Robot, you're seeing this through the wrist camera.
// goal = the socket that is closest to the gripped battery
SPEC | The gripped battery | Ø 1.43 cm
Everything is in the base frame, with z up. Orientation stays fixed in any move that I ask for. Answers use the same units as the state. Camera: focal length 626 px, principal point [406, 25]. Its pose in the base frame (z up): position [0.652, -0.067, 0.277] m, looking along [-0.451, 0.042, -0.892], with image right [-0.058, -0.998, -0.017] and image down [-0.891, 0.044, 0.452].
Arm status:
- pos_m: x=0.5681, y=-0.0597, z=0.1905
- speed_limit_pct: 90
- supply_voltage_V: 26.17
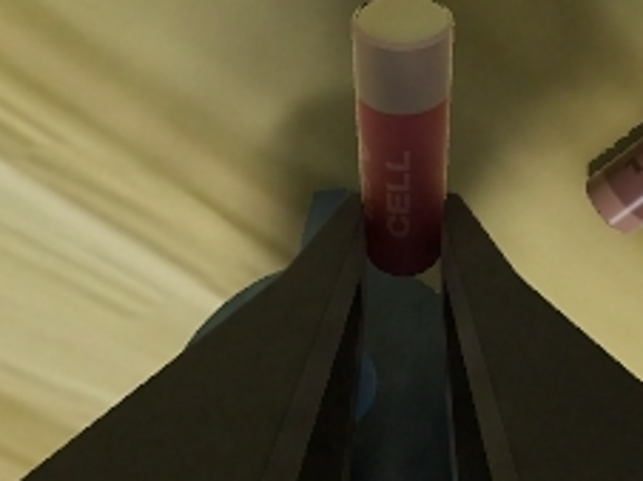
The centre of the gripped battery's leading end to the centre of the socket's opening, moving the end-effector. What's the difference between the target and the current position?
x=-0.0127, y=0.0135, z=0.0172
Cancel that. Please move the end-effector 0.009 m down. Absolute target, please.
x=0.5681, y=-0.0597, z=0.1815
